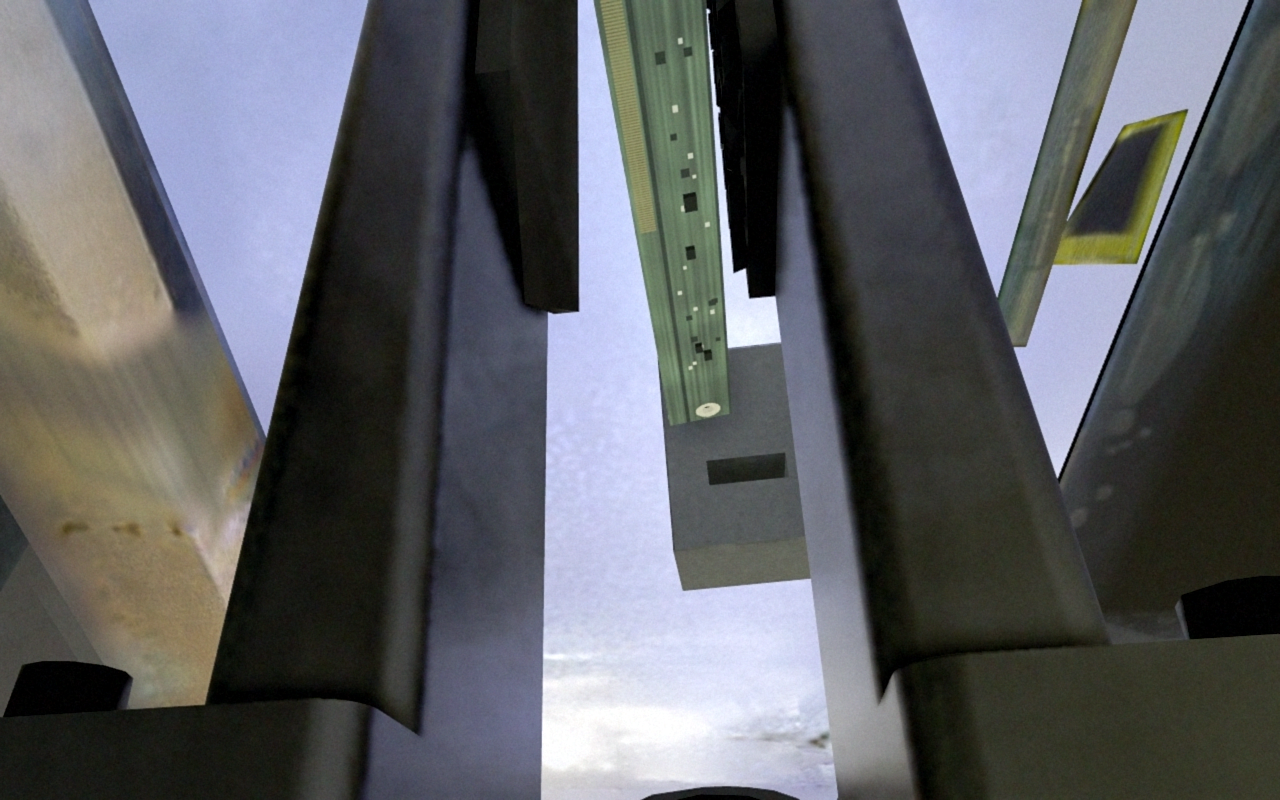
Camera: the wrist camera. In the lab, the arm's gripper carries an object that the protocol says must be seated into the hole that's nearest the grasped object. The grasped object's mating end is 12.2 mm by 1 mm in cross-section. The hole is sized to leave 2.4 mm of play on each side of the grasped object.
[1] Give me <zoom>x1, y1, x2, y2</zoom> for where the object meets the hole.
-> <zoom>580, 280, 830, 530</zoom>
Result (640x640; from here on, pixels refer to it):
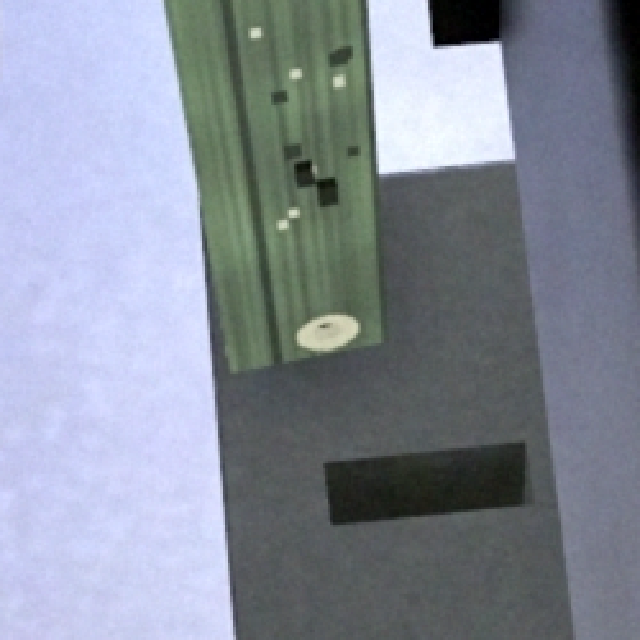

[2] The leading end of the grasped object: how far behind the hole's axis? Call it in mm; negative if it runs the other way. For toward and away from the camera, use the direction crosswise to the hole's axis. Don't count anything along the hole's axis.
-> +0.4

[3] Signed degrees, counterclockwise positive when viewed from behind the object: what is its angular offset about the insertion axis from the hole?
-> +6.0

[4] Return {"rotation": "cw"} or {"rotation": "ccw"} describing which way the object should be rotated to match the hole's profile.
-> {"rotation": "cw"}

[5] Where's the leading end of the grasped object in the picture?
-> (308, 351)

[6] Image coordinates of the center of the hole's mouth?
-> (427, 483)

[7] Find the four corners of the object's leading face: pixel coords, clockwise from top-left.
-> (228, 361), (386, 330), (389, 341), (230, 373)

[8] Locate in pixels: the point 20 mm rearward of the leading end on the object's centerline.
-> (291, 213)

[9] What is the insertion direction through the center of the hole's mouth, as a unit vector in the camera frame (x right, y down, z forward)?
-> [0.12, 0.49, 0.86]

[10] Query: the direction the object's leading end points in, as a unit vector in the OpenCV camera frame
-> [0.11, 0.49, 0.86]

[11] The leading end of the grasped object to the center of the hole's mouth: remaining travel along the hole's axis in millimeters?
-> 23.6 mm

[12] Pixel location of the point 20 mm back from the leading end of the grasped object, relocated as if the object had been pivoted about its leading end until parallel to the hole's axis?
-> (290, 212)

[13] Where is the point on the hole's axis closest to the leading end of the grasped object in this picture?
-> (420, 347)

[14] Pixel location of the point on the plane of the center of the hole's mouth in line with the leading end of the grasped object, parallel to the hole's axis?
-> (326, 487)
